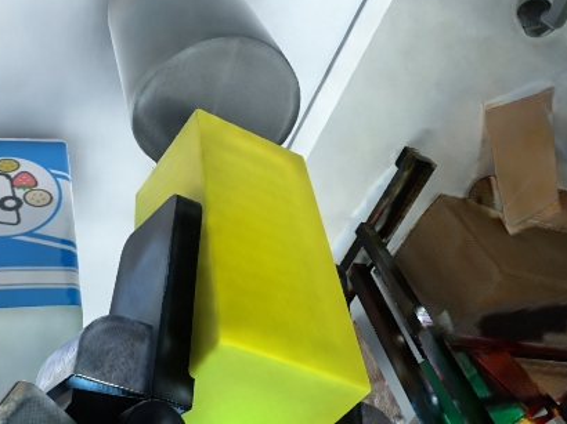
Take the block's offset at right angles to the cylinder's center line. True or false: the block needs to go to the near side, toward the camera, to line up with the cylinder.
True

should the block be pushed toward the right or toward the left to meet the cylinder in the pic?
toward the right

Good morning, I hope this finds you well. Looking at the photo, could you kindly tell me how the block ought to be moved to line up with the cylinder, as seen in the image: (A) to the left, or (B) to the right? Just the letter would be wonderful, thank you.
B

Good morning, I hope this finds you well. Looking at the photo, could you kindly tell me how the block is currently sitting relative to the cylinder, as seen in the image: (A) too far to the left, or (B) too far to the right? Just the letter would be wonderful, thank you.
A

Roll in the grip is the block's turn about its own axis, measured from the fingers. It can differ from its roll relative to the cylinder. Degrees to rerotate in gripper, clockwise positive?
+2°

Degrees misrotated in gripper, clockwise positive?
-2°

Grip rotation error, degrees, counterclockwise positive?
+2°

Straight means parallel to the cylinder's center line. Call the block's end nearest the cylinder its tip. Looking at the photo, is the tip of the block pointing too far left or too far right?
It's pointing too far right.

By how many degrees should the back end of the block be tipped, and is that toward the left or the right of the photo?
9°, toward the right.

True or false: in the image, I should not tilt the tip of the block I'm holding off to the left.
False
